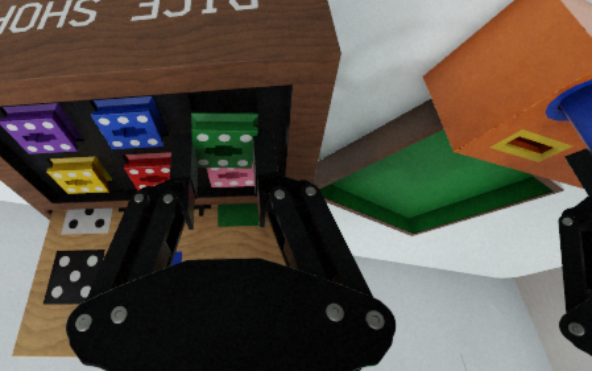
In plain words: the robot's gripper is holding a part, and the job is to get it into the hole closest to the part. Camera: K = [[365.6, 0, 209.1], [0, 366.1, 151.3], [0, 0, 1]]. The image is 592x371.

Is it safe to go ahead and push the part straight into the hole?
Not yet. Tilt the part's rear end 3 degrees farther from the camera, pivoting on its leading end. Twist it 8 degrees counterclockwise, as seen from its rear end. Then push it straight in.
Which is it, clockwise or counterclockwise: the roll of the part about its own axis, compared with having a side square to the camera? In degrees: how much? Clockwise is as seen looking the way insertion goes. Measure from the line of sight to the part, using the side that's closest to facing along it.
Clockwise, 2 degrees
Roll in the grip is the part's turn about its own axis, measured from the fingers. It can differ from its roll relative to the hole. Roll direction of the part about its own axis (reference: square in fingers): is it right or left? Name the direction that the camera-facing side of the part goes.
Right
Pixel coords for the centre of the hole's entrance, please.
[224, 113]
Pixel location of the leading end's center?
[223, 130]
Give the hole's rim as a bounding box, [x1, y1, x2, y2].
[186, 88, 258, 134]
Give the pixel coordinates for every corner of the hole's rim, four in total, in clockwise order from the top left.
[186, 93], [256, 88], [258, 130], [197, 134]
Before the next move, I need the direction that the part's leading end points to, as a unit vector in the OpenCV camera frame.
[0.02, -0.80, 0.60]
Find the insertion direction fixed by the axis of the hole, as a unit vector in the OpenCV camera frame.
[0.02, -0.83, 0.55]
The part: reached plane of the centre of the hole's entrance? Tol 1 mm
No
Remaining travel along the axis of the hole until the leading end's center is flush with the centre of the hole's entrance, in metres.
0.009 m
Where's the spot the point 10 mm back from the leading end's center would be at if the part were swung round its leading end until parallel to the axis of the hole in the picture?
[223, 149]
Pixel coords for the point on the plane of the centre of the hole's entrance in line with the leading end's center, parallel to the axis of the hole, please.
[223, 113]
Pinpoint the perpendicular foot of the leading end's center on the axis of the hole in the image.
[224, 130]
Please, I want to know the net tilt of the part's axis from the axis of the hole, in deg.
3 degrees
